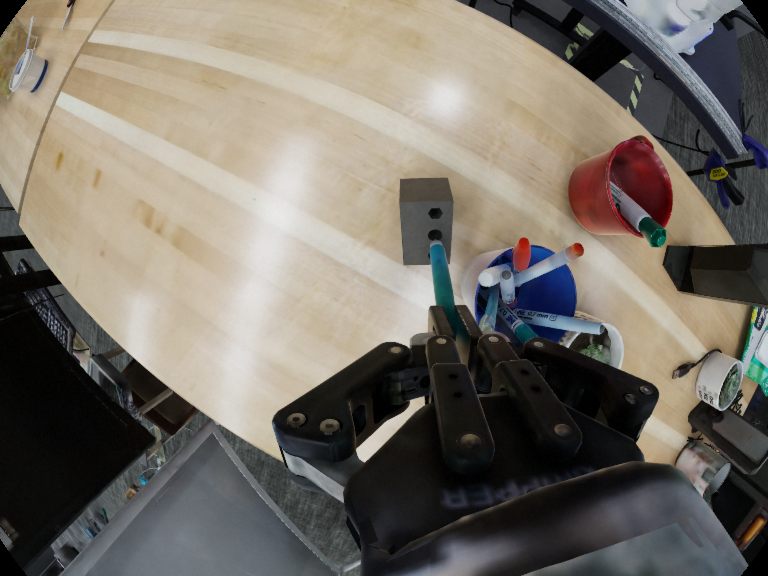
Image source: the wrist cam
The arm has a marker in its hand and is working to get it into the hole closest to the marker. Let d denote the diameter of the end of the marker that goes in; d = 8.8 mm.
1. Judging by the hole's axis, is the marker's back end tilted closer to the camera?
Yes

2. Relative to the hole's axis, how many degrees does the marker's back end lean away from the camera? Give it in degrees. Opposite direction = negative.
-7

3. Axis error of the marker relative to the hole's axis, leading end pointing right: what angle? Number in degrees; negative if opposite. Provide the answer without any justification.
-2

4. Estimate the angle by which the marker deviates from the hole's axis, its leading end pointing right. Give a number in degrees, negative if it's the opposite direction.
-2

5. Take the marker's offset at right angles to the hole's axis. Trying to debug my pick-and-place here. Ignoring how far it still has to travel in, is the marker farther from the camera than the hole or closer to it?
Farther

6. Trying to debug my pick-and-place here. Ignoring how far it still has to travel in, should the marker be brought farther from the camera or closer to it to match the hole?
Closer
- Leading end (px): [435, 239]
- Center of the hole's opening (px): [435, 235]
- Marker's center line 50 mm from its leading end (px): [442, 281]
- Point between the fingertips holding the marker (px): [446, 322]
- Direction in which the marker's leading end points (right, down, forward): [0.05, -0.63, 0.78]
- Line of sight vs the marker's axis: 31 degrees
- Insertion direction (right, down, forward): [0.06, -0.72, 0.69]
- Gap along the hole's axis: 1.0 mm
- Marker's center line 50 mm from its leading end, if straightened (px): [440, 289]
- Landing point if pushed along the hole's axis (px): [435, 238]
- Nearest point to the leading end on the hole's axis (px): [435, 236]
